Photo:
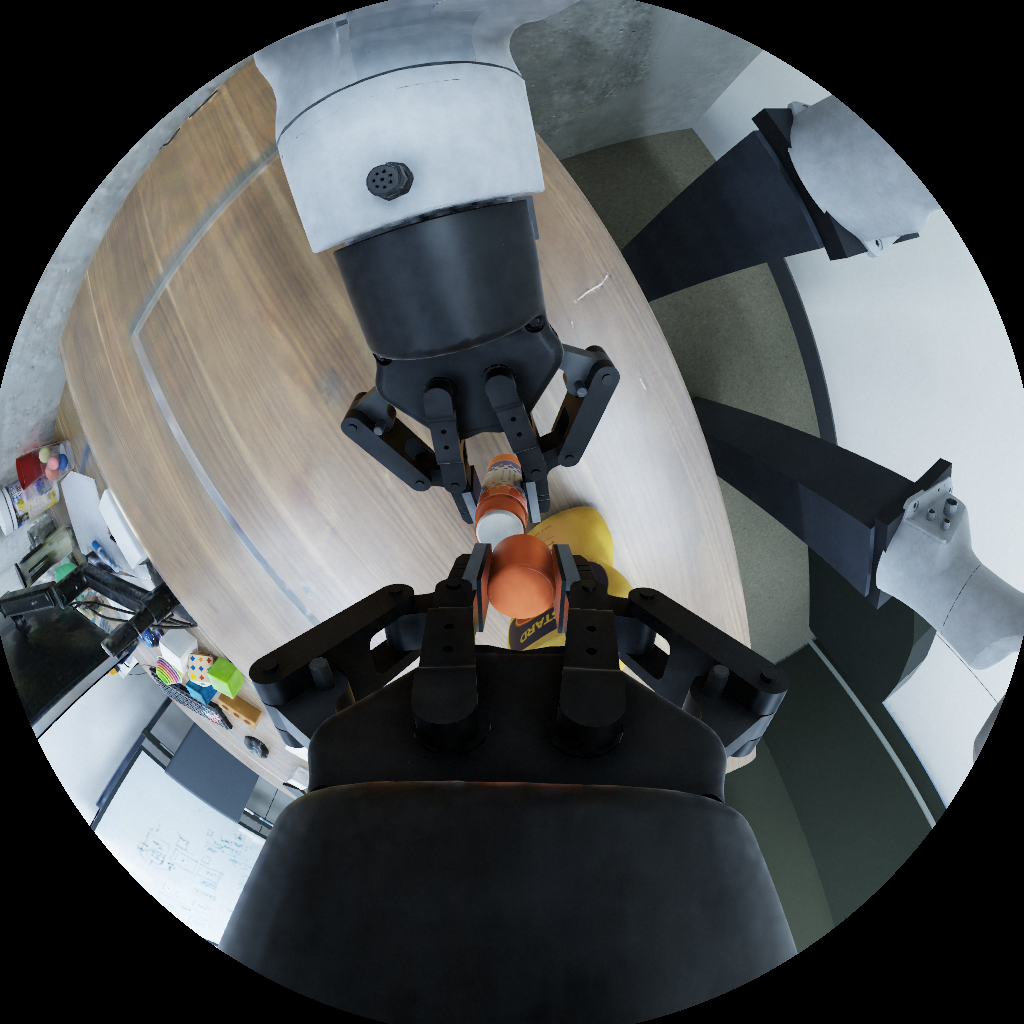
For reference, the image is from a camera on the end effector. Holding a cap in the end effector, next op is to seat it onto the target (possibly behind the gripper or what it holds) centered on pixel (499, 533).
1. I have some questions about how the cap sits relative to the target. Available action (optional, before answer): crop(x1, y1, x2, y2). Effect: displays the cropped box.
crop(450, 440, 620, 610)
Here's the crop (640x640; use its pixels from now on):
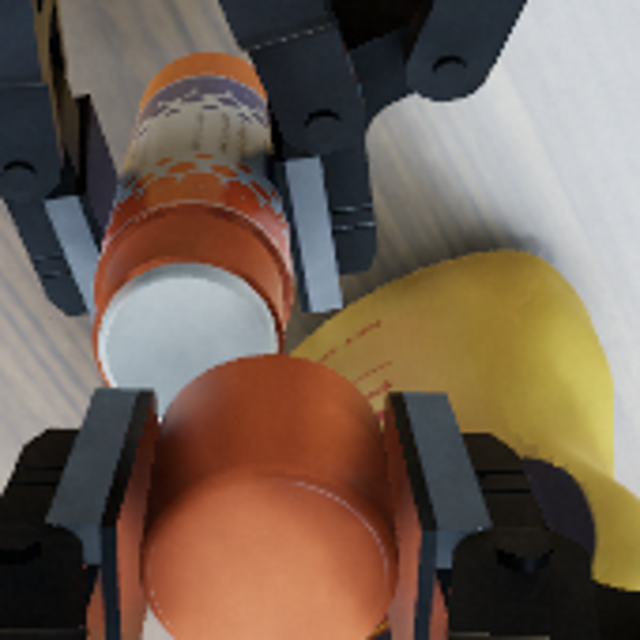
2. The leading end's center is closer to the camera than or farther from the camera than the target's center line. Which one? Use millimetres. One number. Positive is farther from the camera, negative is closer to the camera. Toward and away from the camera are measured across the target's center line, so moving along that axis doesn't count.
+5.0
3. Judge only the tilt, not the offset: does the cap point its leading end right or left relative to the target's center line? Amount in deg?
0°
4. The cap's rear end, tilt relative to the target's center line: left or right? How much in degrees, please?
0°
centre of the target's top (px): x=186, y=352
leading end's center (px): x=270, y=455
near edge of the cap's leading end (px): x=277, y=353
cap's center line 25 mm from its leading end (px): x=269, y=582
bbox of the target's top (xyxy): [98, 271, 274, 428]
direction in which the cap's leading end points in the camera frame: [0.03, -0.41, 0.91]
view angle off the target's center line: 28°
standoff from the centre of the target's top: 15.6 mm
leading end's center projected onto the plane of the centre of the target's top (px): x=270, y=391
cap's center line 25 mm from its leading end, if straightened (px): x=269, y=583
